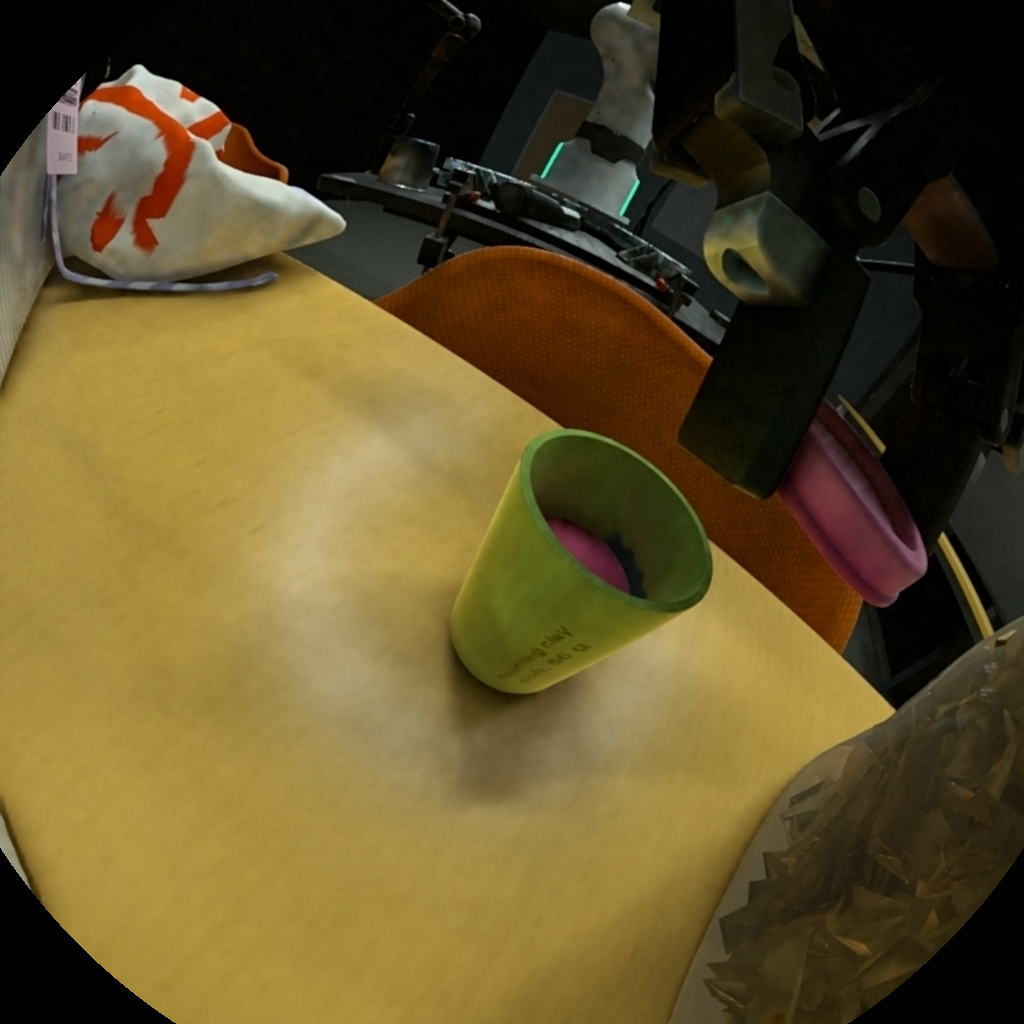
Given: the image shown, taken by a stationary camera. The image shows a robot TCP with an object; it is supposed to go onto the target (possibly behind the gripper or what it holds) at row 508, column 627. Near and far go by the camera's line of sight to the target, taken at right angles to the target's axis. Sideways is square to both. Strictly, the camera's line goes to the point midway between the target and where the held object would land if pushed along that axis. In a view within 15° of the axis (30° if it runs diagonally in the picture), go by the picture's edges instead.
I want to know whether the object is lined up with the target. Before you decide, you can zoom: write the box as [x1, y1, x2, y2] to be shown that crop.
[320, 310, 950, 940]
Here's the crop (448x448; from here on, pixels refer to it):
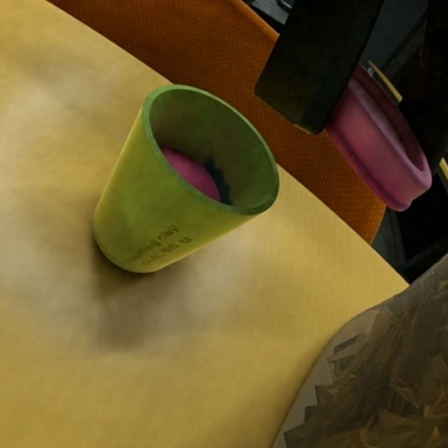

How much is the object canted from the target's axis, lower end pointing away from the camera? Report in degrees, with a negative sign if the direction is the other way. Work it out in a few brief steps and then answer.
If it were straight, the object would be seen about 79° from end-on
It's seen about 76° from end-on
Its upper end leans 79 - 76 = 3° nearer to the camera, so its lower end points further from the camera
Answer: 3

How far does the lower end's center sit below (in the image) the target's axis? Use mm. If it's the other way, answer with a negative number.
24.7

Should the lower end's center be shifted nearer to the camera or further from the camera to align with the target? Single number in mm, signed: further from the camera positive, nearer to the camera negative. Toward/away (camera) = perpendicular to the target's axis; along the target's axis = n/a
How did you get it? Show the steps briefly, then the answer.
Lower end at [359, 128], target at [218, 141]
Gap along the axis ≈ 26.5 mm
Pushed straight on, it lands at [295, 185]
Its miss has a component of 28.0 px further from the camera
Scale that way ≈ 1.72 px/mm
Offset = 28.0 / 1.72 = 16.3 mm
Answer: -16.3

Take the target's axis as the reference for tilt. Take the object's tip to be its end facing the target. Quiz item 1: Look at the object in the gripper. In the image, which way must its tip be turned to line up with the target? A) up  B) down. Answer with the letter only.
B

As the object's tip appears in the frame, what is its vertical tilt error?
Tip tilted up

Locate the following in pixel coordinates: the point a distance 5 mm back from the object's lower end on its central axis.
[373, 117]

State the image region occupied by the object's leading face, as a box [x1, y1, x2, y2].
[296, 60, 407, 211]

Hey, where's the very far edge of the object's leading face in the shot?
[366, 108]

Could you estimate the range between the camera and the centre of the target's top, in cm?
8.1 cm

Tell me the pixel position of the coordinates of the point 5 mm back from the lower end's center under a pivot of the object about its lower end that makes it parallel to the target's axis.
[372, 115]
